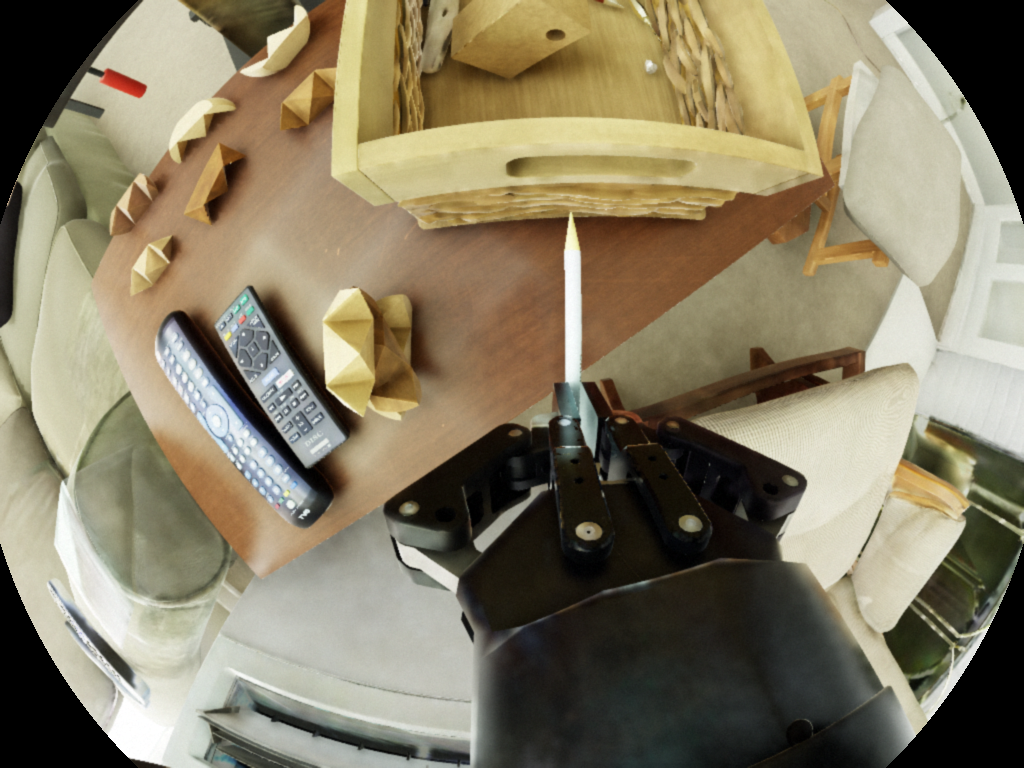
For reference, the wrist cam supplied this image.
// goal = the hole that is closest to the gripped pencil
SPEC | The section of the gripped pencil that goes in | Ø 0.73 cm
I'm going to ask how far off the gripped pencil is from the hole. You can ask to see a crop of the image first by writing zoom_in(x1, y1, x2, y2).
zoom_in(370, 0, 730, 360)
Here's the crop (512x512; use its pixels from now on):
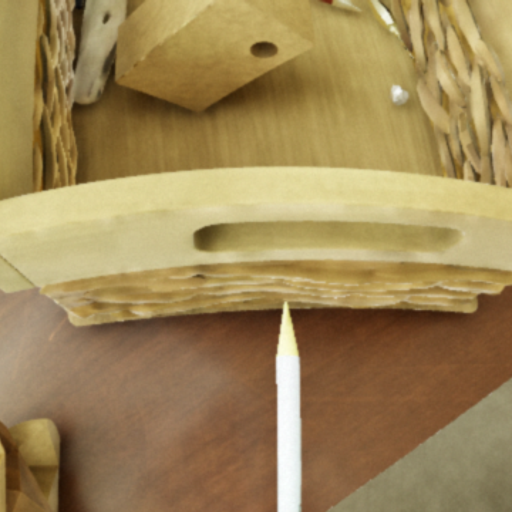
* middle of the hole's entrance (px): (264, 49)
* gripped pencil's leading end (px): (285, 301)
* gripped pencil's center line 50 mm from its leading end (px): (289, 450)
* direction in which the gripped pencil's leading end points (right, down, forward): [-0.02, -0.98, -0.20]
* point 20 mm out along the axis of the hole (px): (267, 85)
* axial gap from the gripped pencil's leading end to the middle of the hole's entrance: 110.7 mm
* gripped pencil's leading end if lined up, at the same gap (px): (280, 301)
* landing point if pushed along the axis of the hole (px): (268, 50)
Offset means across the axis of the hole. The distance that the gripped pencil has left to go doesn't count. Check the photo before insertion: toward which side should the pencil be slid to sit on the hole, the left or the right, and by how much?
The left, 1.8 mm
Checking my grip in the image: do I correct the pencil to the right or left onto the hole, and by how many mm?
Left, 1.8 mm
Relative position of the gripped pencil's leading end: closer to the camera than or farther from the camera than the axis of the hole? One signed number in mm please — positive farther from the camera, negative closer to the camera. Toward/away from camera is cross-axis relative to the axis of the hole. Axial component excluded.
+0.4
